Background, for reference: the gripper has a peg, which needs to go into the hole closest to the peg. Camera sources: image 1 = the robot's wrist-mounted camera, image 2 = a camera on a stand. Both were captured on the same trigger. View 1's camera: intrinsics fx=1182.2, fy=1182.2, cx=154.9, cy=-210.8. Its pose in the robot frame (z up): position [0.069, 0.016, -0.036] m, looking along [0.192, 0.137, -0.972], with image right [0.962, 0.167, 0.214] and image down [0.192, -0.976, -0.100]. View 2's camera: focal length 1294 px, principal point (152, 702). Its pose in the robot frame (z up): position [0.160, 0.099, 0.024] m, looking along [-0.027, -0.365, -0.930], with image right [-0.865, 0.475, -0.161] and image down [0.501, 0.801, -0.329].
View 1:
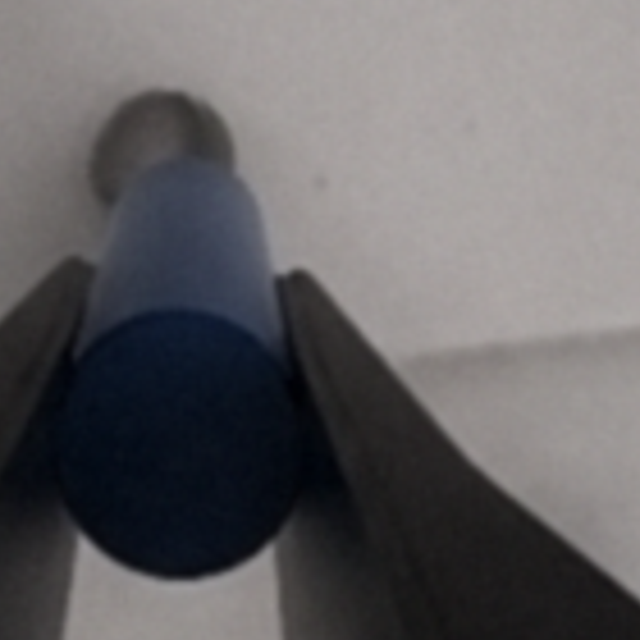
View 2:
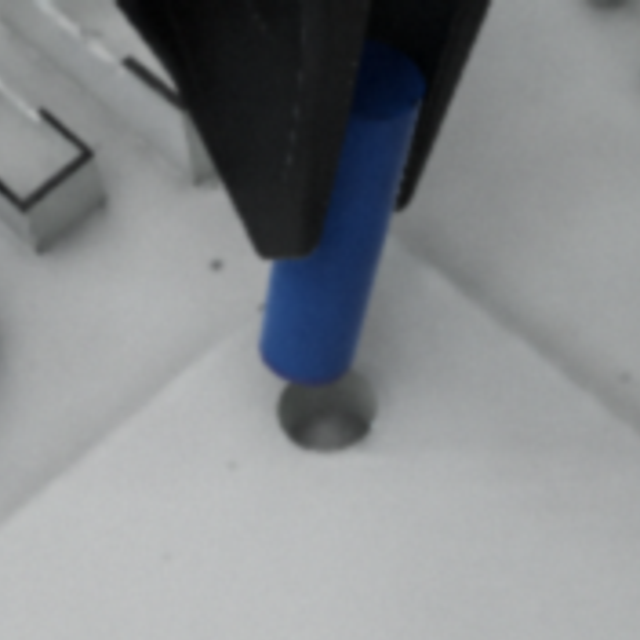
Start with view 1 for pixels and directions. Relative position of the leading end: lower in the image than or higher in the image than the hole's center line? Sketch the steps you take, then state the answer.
Leading end at (187, 234), hole at (163, 165)
Gap along the axis ≈ 11.9 mm
Pushed straight in, it lands at (162, 206)
Its miss has a component of 41.0 px down in the image
Scale that way ≈ 9.1 px/mm
Offset = 41.0 / 9.1 = 4.5 mm
So: lower
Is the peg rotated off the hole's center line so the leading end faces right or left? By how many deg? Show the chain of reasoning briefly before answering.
Leading end at (187, 234)
30 mm back along its center line: (183, 335)
If it were straight, that would be at (279, 336)
The difference has a component of 93.0 px left
At about 12.35 px/mm, that's 93.0 / 12.35 = 7.5 mm
Its back end leans asin(7.5 / 30) = 14° that way, so its leading end points right
So: right, 14°
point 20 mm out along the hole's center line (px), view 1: (208, 208)
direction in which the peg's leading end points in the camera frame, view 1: [0.04, 0.11, 0.99]
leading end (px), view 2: (306, 350)
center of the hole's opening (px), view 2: (327, 407)
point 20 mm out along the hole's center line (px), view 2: (322, 338)
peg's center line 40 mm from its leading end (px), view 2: (350, 140)
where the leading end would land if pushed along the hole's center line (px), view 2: (310, 390)
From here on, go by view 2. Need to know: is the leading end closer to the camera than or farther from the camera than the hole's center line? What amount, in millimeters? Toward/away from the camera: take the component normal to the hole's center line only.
farther, 3.7 mm
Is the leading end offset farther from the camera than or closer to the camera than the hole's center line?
farther
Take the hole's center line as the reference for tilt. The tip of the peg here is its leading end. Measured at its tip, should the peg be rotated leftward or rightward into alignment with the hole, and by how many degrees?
Rightward, 12°
